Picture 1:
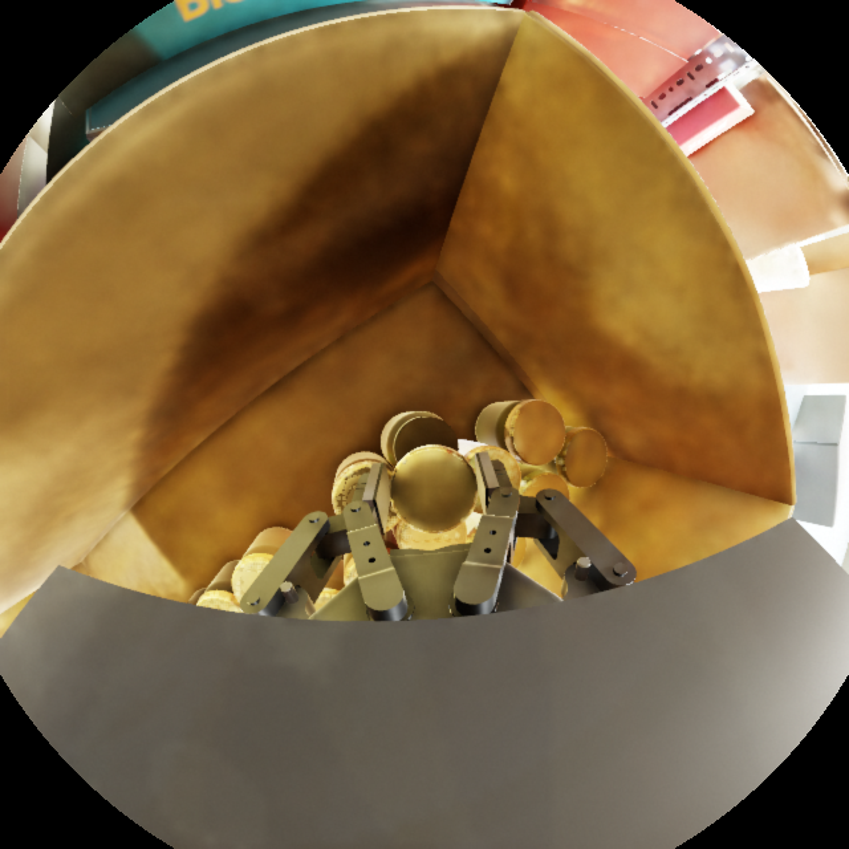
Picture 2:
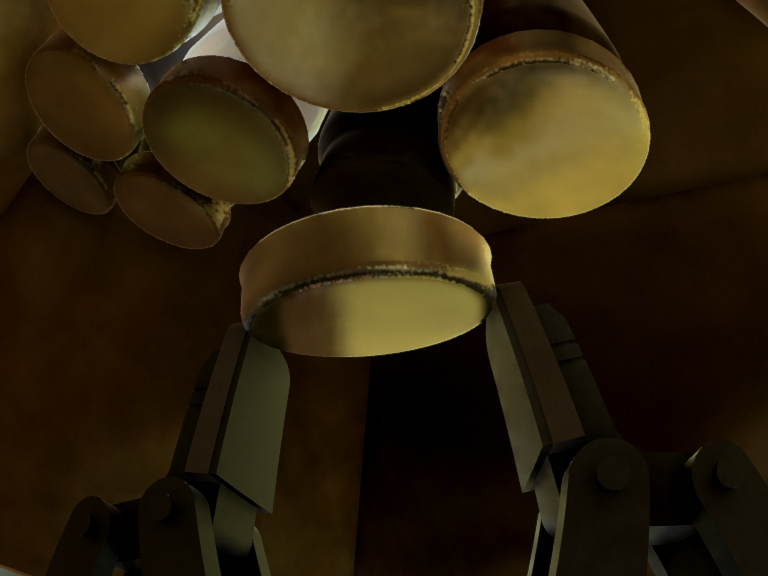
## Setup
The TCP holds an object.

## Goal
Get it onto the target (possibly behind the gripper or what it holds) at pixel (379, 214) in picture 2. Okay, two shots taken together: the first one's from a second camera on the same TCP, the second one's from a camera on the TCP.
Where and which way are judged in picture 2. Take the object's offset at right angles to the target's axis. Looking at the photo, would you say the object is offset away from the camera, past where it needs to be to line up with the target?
No

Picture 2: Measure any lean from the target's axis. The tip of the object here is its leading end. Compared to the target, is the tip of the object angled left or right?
Left.

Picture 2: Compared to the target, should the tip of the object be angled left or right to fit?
Right.

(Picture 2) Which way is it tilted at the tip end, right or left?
left
